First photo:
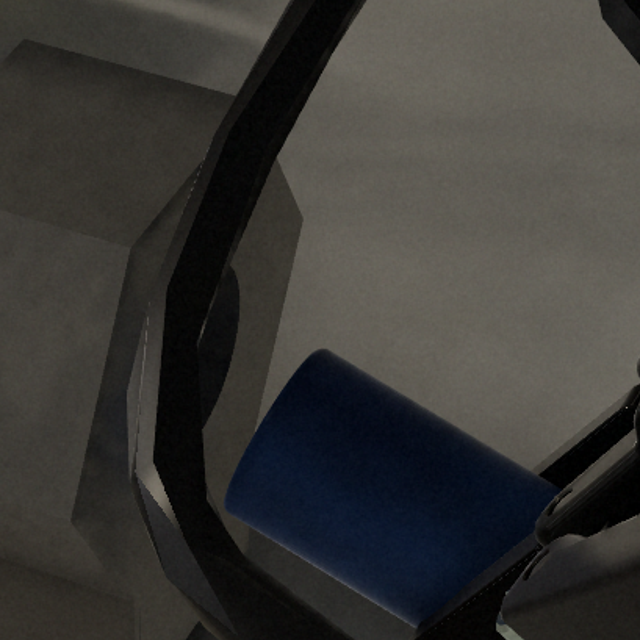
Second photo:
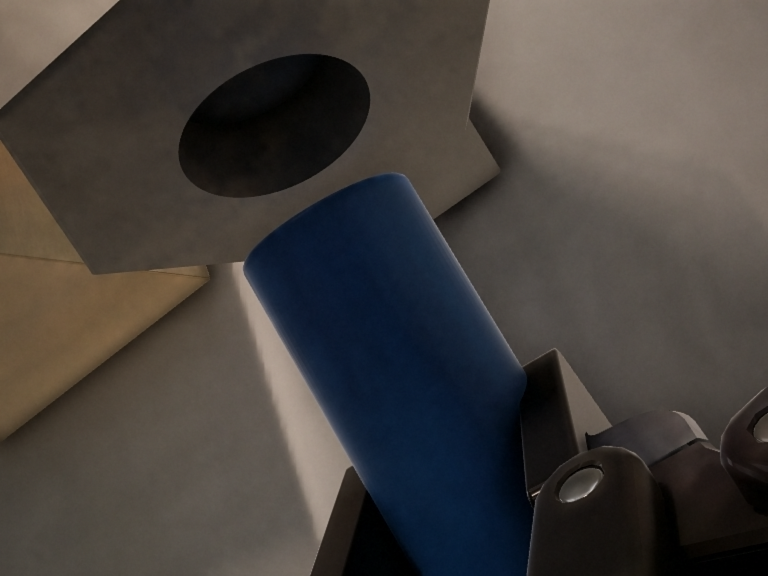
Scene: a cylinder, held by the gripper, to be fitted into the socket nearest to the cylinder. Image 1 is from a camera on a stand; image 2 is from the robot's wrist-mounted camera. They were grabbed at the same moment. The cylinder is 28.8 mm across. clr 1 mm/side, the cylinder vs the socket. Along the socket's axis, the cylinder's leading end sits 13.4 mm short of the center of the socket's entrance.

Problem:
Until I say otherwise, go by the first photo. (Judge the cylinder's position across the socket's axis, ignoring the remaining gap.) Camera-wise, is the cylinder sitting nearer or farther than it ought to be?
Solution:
farther
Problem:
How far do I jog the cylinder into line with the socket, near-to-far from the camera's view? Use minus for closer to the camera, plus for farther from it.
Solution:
-2.8 mm
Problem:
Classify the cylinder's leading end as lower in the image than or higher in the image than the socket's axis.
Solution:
lower
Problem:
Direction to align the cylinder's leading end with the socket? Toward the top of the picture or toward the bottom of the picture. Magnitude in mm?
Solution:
up, 6.3 mm
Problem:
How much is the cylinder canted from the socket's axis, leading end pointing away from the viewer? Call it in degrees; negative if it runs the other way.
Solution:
-11
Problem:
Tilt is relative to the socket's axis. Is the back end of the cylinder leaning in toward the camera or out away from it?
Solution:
away
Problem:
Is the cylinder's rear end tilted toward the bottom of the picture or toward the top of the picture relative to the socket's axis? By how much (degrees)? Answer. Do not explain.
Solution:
down, 14°
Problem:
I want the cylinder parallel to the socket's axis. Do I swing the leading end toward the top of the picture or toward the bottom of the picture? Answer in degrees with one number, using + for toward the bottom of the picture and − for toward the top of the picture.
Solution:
14
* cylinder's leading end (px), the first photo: [271, 426]
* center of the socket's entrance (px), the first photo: [196, 360]
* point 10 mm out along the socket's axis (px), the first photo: [257, 378]
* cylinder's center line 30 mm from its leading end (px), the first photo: [442, 530]
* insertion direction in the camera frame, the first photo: [-0.90, -0.26, 0.33]
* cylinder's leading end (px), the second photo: [323, 221]
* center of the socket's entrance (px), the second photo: [278, 132]
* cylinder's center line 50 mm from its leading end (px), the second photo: [493, 511]
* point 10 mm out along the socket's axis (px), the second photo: [303, 182]
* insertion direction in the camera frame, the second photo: [-0.42, -0.82, 0.39]
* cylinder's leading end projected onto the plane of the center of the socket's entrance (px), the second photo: [290, 155]
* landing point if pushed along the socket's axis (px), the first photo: [190, 402]
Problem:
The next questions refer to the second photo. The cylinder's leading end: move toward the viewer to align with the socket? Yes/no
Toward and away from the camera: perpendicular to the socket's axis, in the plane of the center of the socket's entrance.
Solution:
yes
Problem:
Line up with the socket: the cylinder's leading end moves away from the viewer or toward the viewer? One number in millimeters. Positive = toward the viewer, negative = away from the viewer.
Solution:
6.9
